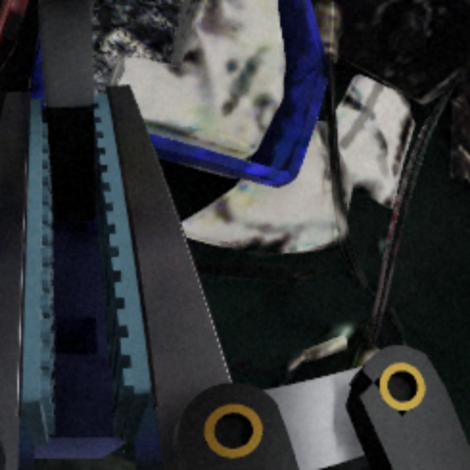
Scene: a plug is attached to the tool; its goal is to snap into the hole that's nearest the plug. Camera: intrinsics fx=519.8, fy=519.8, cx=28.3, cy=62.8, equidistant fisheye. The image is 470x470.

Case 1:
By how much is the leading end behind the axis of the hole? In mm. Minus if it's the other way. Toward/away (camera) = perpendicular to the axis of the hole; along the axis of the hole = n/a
-2.2
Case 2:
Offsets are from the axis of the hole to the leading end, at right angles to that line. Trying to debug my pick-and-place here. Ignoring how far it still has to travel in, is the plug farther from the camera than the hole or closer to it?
Closer
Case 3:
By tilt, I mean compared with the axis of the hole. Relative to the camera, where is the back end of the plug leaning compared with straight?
Away from the camera
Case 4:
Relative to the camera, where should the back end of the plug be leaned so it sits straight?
Toward the camera
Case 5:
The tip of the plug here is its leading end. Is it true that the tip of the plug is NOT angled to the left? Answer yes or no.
yes
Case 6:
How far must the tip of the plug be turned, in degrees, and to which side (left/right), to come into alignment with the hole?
12 degrees, left
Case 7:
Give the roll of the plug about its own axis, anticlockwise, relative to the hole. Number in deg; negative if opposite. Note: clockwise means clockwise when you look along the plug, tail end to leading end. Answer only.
-2
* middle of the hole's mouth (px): (73, 210)
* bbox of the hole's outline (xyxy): [48, 189, 98, 232]
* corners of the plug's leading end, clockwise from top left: (52, 197), (95, 195), (96, 223), (51, 224)
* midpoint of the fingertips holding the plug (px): (71, 145)
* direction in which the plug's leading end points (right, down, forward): [0.08, 0.91, 0.40]
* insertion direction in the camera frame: [-0.07, 0.77, 0.63]
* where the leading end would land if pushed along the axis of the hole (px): (72, 218)
